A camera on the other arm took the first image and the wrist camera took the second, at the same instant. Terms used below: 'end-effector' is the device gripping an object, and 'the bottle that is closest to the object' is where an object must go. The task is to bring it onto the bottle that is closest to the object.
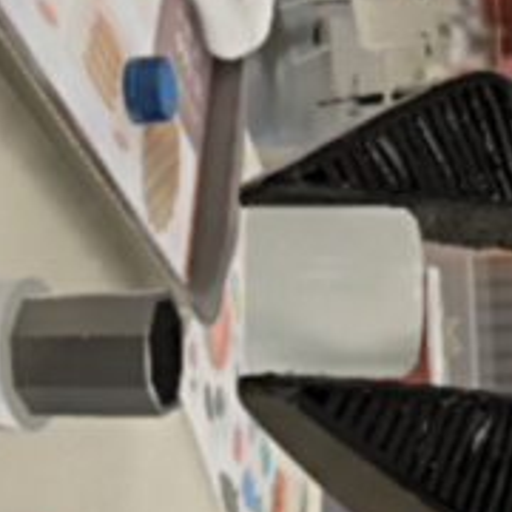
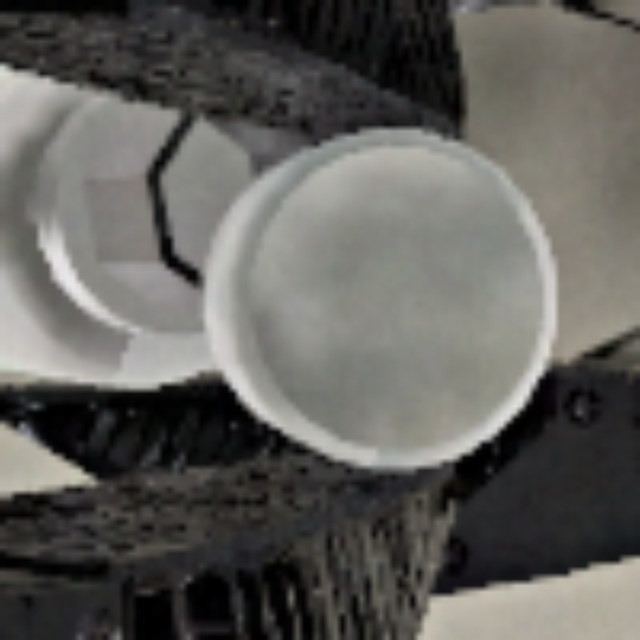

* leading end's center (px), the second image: (349, 297)
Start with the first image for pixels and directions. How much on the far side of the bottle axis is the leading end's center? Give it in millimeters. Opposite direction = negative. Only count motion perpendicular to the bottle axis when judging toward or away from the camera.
-3.3
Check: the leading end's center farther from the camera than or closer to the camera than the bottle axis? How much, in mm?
3.3 mm closer
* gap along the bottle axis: 14.8 mm
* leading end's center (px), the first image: (246, 291)
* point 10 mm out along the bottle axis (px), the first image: (224, 352)
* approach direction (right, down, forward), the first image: [-0.97, 0.04, 0.25]
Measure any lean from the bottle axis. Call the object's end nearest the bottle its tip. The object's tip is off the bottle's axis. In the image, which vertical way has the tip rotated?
Up
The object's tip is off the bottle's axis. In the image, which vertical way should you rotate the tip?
Down
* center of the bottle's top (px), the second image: (252, 197)
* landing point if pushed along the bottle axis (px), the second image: (294, 295)
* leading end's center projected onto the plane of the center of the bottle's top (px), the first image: (158, 294)
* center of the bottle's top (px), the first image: (166, 353)
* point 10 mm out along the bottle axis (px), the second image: (287, 194)
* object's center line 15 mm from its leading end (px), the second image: (376, 298)
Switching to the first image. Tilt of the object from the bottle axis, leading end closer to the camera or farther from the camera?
closer
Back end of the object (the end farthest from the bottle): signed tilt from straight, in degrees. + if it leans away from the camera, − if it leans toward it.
13°
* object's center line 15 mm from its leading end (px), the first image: (341, 291)
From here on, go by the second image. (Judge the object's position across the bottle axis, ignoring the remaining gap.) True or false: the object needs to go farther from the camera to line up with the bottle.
False
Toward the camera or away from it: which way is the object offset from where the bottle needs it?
Away
